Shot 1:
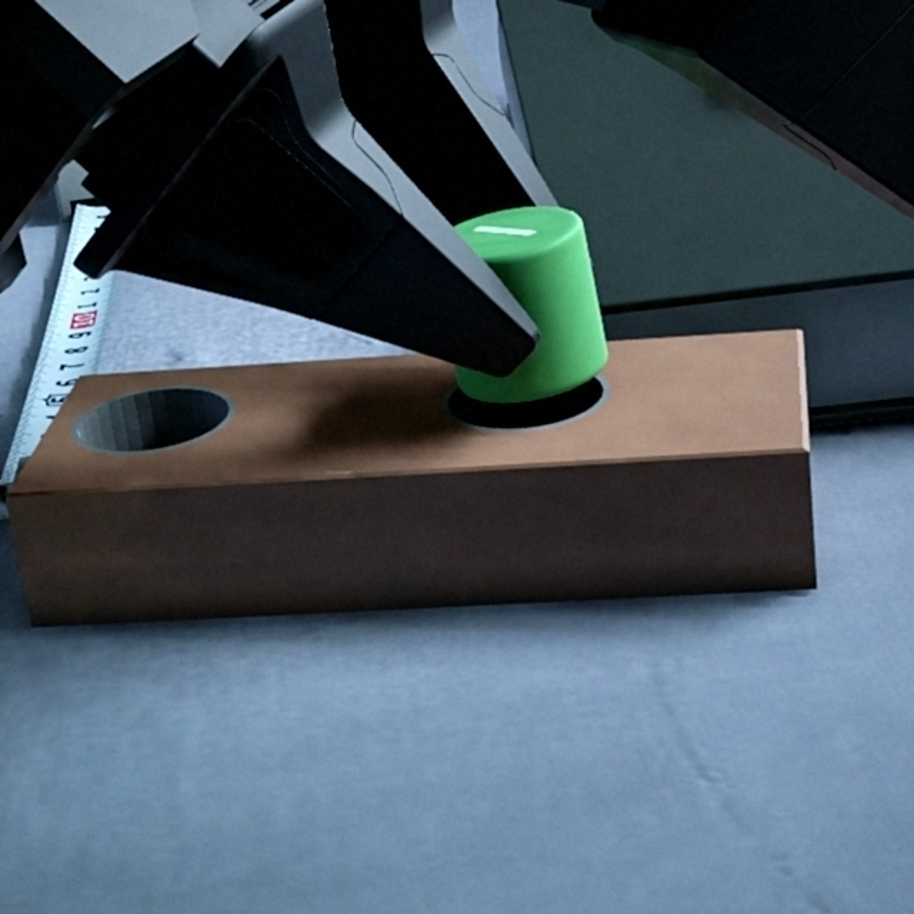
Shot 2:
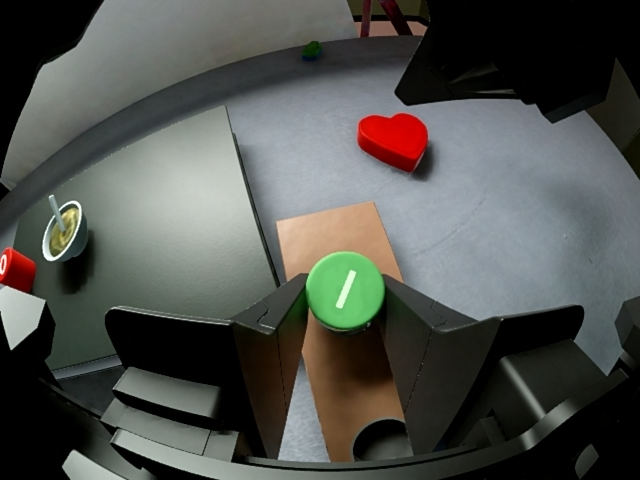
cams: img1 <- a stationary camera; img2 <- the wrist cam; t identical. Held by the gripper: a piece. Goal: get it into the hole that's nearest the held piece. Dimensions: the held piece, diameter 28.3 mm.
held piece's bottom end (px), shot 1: (533, 374)
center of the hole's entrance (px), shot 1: (525, 396)
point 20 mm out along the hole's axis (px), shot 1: (514, 296)
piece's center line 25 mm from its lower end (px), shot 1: (507, 248)
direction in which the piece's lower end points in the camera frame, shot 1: [0.20, 0.90, 0.38]
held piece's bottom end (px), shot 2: (341, 300)
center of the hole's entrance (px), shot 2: (346, 303)
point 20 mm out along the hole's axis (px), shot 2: (350, 292)
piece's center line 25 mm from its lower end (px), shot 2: (345, 290)
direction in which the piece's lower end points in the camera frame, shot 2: [0.01, 0.35, 0.94]
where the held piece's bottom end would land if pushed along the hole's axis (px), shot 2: (340, 301)
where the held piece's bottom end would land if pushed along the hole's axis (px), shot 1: (535, 390)
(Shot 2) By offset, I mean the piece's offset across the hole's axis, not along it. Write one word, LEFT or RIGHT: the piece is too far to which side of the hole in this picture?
LEFT
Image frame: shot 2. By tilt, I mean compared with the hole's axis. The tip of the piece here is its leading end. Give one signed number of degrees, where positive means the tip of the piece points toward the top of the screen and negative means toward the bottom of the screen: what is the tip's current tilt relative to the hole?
5
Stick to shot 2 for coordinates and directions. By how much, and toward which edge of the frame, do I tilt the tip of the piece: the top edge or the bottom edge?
5° toward the bottom edge
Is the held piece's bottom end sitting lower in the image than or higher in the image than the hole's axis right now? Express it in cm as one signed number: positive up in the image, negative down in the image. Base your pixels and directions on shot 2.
+0.1
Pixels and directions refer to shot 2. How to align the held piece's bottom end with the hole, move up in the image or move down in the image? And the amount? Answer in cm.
down, 0.1 cm
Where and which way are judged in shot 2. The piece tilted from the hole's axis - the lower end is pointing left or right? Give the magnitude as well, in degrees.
0°
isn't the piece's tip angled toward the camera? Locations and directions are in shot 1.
yes
